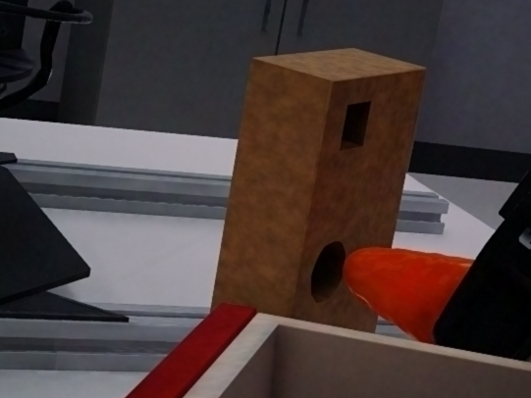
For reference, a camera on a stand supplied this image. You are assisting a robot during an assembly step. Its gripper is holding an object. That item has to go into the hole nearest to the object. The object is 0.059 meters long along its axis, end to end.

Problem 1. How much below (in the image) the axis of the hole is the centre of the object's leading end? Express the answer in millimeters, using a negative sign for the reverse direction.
-4
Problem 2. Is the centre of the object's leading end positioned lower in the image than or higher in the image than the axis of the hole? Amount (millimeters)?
higher, 4 mm
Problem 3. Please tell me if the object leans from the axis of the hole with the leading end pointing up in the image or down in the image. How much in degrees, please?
up, 1.0 degrees
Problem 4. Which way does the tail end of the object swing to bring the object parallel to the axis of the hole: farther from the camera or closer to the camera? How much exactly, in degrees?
closer, 1.3 degrees
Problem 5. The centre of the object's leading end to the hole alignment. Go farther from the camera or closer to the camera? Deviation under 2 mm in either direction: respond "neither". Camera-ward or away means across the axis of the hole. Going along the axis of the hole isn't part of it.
farther
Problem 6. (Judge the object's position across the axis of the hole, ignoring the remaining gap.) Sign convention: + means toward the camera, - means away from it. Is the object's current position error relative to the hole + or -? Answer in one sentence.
The error is +.
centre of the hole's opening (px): (328, 271)
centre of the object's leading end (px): (345, 264)
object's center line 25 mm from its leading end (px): (424, 293)
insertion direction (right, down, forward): [-0.84, -0.27, 0.48]
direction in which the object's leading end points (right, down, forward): [-0.84, -0.29, 0.46]
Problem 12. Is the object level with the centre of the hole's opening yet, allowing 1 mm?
no
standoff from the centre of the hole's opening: 8 mm
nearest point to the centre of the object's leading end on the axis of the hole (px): (352, 280)
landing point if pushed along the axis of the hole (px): (321, 255)
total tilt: 1.6 degrees
